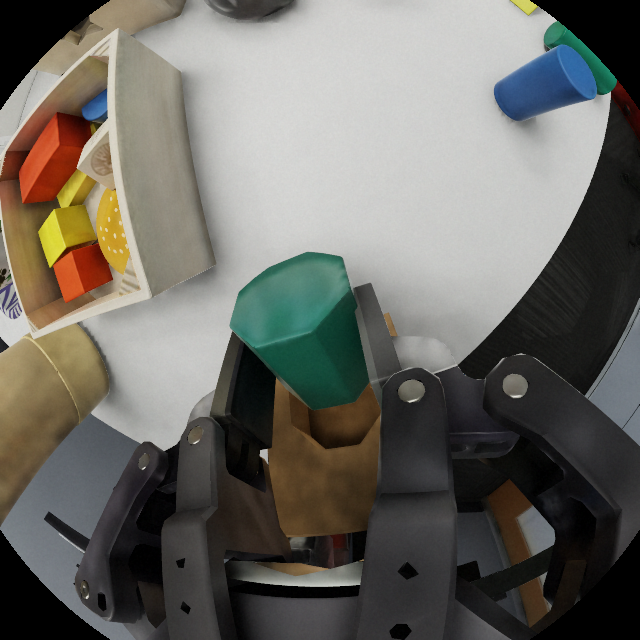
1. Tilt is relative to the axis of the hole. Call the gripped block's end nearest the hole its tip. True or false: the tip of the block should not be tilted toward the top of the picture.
False

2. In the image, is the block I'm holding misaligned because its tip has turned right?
Yes

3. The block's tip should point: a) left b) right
a

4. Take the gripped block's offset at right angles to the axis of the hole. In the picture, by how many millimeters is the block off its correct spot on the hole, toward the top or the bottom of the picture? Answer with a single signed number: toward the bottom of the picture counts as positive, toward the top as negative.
-11 mm

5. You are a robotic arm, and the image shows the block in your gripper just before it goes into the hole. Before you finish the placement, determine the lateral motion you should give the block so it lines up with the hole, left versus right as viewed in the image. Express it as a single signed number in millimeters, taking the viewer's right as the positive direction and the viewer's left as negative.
-3 mm

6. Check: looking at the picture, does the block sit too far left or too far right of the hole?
Too far right

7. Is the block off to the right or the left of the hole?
It's off to the right.
